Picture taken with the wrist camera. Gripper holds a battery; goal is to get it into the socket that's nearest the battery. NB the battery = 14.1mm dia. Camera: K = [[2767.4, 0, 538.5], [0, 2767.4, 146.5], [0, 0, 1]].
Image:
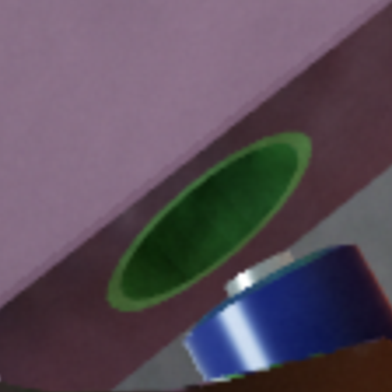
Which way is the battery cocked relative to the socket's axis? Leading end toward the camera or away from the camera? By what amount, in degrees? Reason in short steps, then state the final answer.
If it were straight, the battery would be seen about 73° from end-on
It's seen about 84° from end-on
Its back end leans 84 - 73 = 11° away from the camera, so its leading end points toward the camera
Final answer: Toward, 11°
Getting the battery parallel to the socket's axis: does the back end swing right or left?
Right
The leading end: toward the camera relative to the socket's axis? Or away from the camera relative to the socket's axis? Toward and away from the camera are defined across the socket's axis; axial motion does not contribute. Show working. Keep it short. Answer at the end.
Leading end at (257, 269), socket at (210, 222)
Gap along the axis ≈ 7.9 mm
Pushed straight in, it lands at (188, 191)
Its miss has a component of 38.2 px toward the camera
Scale that way ≈ 4.36 px/mm
Offset = 38.2 / 4.36 = 8.8 mm
Final answer: Toward
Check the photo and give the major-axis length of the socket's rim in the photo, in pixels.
227 px
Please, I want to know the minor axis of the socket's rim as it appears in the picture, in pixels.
71 px
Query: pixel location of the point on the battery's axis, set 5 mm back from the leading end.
(291, 329)
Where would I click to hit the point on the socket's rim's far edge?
(233, 248)
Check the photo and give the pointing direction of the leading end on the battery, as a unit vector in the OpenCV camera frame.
[-0.50, -0.86, 0.09]
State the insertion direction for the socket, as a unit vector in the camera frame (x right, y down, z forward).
[-0.66, -0.71, 0.26]
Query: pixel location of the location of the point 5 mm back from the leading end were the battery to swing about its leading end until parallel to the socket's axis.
(301, 320)
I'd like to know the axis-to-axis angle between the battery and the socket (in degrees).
16°
